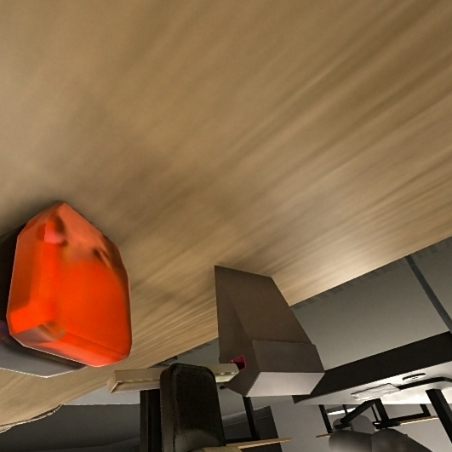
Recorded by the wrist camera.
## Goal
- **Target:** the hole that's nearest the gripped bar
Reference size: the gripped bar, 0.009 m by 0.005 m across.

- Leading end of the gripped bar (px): (232, 372)
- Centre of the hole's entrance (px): (237, 364)
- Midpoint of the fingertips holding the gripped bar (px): (176, 372)
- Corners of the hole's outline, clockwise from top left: (229, 361), (242, 355), (245, 367), (232, 373)
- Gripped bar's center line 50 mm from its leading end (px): (134, 380)
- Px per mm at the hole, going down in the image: 2.2
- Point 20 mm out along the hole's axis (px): (202, 363)
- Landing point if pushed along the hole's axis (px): (237, 372)
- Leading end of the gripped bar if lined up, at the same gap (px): (231, 364)
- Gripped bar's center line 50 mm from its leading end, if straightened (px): (130, 371)
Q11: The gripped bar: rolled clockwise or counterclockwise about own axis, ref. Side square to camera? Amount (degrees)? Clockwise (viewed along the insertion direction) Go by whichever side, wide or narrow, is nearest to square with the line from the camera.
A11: Counterclockwise, 26.2°
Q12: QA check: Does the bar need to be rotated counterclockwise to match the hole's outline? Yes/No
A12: No
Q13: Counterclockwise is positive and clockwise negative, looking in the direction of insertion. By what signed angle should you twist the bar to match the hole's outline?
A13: -13.1°
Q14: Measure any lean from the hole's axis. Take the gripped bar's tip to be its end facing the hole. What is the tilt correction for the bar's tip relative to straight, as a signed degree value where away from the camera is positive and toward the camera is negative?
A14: -3.9°
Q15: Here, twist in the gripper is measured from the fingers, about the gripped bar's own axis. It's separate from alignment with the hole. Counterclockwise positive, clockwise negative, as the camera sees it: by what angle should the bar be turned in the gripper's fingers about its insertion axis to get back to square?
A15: -11.5°
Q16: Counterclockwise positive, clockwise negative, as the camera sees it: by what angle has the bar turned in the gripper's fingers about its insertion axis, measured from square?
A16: 11.5°
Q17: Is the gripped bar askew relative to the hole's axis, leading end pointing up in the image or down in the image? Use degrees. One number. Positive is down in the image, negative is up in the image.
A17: -3.7
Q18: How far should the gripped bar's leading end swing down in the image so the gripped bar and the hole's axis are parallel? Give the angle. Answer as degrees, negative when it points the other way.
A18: +3.7
